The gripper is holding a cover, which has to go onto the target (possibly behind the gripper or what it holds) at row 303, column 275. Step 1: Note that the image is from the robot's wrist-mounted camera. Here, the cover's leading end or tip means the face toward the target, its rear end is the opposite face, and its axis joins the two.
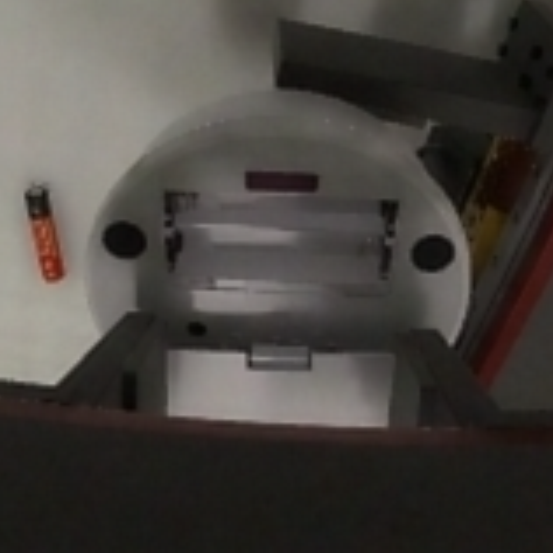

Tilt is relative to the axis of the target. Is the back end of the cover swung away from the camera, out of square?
No

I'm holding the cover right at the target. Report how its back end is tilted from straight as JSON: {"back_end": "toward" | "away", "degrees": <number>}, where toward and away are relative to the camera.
{"back_end": "toward", "degrees": 12}

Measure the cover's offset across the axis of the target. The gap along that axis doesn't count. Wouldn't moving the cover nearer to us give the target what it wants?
Yes

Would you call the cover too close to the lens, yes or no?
No

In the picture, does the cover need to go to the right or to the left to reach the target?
It needs to go to the left.

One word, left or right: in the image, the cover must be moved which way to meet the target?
left

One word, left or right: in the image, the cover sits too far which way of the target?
right
